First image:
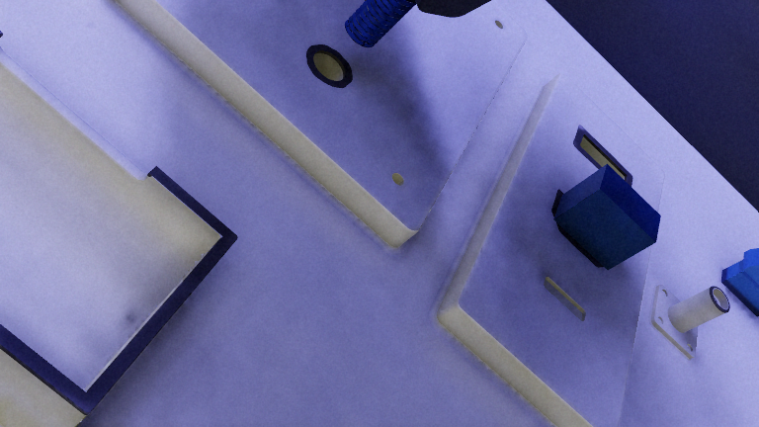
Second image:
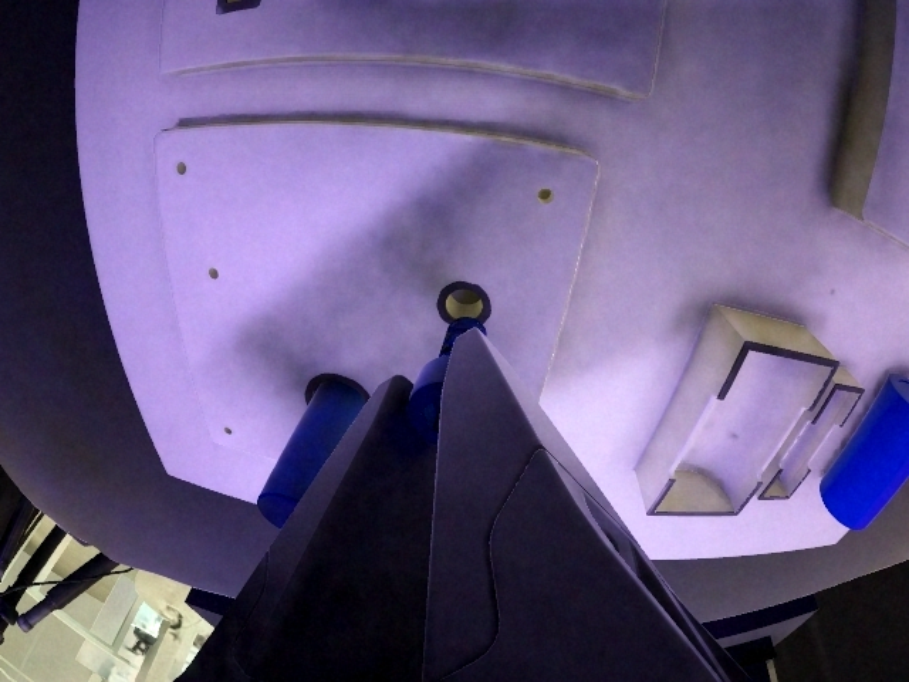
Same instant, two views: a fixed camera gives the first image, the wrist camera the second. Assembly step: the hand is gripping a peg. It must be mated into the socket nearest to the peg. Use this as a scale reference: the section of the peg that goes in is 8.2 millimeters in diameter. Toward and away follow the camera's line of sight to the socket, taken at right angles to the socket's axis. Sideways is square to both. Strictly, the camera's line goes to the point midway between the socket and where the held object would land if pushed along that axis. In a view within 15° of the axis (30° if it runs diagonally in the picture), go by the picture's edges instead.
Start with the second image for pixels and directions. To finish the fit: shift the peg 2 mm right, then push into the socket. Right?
Not yet. That move goes the wrong way. Tilt the peg's back end 2° right and 3° away from the camera, pivoting on its leading end. Shift the peg 2 mm left. Then slide it straight in.
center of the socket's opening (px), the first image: (329, 65)
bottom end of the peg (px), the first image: (359, 33)
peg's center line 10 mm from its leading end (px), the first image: (387, 5)
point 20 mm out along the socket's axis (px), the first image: (377, 9)
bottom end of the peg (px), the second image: (466, 333)
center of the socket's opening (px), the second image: (463, 306)
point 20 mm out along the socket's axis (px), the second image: (455, 351)
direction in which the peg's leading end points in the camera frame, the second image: [0.13, -0.46, 0.88]
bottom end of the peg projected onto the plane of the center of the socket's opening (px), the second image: (470, 305)
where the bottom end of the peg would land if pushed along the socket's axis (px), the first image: (328, 70)
